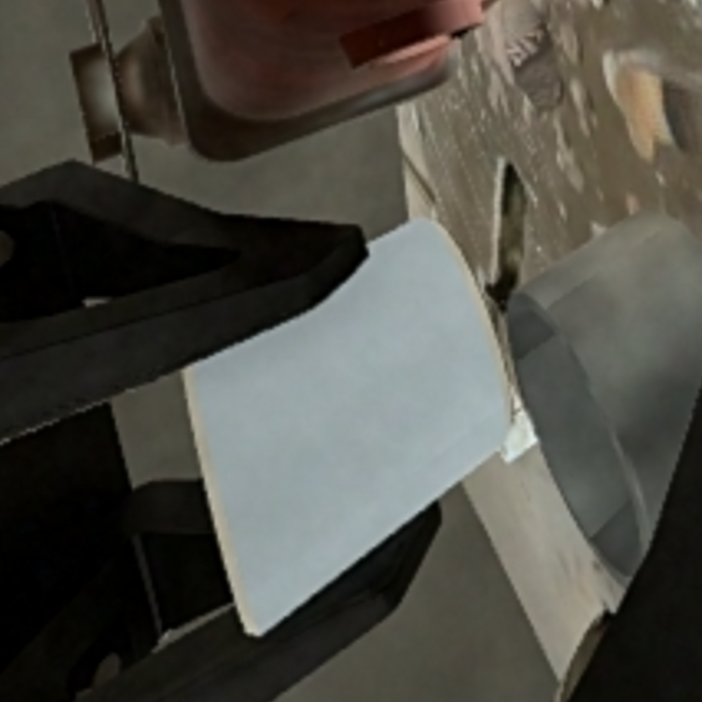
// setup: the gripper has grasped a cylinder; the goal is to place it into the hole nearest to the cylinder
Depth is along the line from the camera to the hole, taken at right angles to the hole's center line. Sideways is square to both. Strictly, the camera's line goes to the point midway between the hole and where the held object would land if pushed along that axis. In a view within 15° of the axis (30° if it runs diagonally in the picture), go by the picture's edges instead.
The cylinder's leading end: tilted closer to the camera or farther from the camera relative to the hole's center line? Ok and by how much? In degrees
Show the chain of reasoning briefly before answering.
If it were straight, the cylinder would be seen about 80° from end-on
It's seen about 79° from end-on
Its rear end leans 80 - 79 = 1° closer to the camera, so its leading end points farther from the camera
So: farther, 1°
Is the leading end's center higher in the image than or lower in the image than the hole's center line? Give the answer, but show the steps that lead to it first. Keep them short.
Leading end at (466, 320), hole at (569, 433)
Gap along the axis ≈ 4.6 mm
Pushed straight in, it lands at (495, 302)
Its miss has a component of 153.3 px up in the image
Scale that way ≈ 7.4 px/mm
Offset = 153.3 / 7.4 = 20.7 mm
So: higher
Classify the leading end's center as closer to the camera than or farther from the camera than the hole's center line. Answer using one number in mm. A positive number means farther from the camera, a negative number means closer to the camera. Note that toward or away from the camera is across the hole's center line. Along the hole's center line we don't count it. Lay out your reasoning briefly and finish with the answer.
Leading end at (466, 320), hole at (569, 433)
Gap along the axis ≈ 4.6 mm
Pushed straight in, it lands at (495, 302)
Its miss has a component of 19.1 px farther from the camera
Scale that way ≈ 1.73 px/mm
Offset = 19.1 / 1.73 = 11.0 mm
So: 11.0
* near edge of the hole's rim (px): (604, 421)
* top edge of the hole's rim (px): (516, 308)
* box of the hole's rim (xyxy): [512, 305, 641, 576]
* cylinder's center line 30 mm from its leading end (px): (233, 468)
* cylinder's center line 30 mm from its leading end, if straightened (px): (234, 469)
